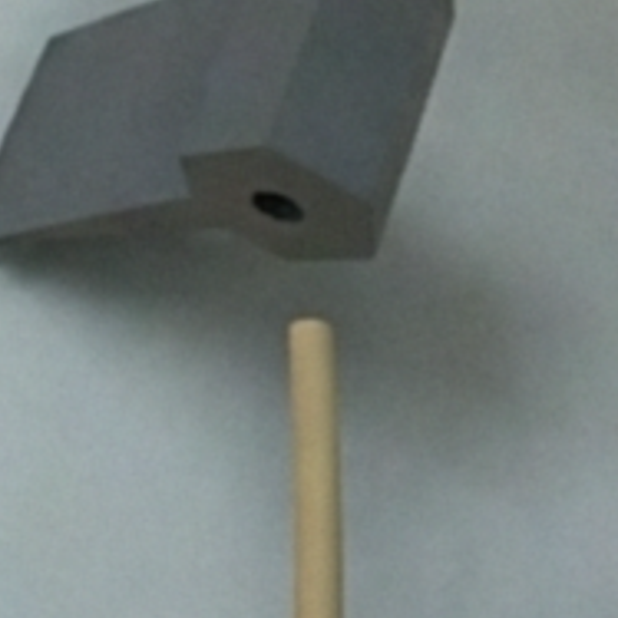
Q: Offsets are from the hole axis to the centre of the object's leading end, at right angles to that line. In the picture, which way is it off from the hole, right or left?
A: right
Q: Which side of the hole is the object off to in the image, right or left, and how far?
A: Right, 7 mm
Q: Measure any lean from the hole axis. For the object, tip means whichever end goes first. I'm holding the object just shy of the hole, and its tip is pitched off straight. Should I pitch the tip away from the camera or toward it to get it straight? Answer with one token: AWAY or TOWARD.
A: TOWARD
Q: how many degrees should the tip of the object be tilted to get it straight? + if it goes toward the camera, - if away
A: +4°
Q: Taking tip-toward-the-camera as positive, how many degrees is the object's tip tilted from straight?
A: -4 degrees
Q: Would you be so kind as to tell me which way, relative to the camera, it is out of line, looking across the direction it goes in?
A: Away from the camera
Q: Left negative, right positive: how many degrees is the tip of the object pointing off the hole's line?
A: -19°
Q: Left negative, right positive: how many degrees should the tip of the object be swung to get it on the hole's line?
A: 19°
